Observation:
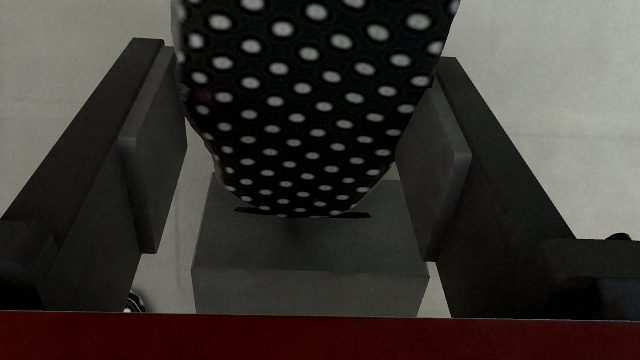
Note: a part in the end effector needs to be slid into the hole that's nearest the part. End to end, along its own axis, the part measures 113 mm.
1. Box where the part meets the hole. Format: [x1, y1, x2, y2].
[80, 0, 410, 330]
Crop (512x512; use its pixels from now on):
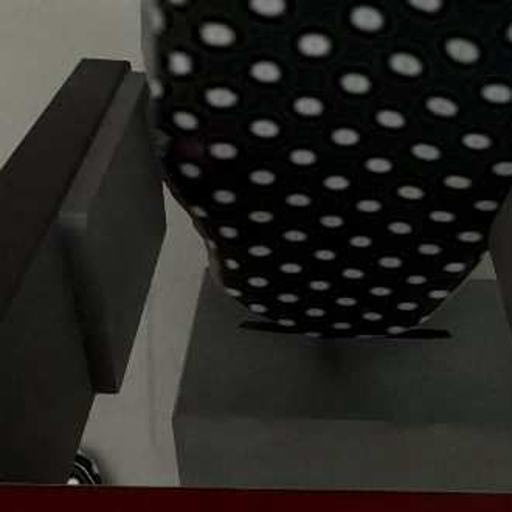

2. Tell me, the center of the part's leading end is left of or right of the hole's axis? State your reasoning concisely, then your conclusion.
Leading end at [333, 336], hole at [346, 330]
Gap along the axis ≈ 0.7 mm
Pushed straight in, it lands at [333, 339]
Its miss has a component of 12.0 px left
Scale that way ≈ 4.57 px/mm
Offset = 12.0 / 4.57 = 2.6 mm
Final answer: left

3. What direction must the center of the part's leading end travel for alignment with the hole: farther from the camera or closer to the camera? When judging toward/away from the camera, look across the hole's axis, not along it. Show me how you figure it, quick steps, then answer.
Leading end at [333, 336], hole at [346, 330]
Gap along the axis ≈ 0.7 mm
Pushed straight in, it lands at [333, 339]
Its miss has a component of 9.3 px closer to the camera
Scale that way ≈ 3.21 px/mm
Offset = 9.3 / 3.21 = 2.9 mm
Final answer: farther

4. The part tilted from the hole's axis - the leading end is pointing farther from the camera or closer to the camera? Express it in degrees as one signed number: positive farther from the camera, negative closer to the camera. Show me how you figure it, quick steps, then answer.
If it were straight, the part would be seen about 45° from end-on
It's seen about 23° from end-on
Its rear end leans 45 - 23 = 22° closer to the camera, so its leading end points farther from the camera
Final answer: 22
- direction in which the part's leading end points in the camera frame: [-0.07, 0.46, 0.89]
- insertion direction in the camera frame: [-0.08, 0.76, 0.64]
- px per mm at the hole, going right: 4.5
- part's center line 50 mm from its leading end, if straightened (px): [347, 133]
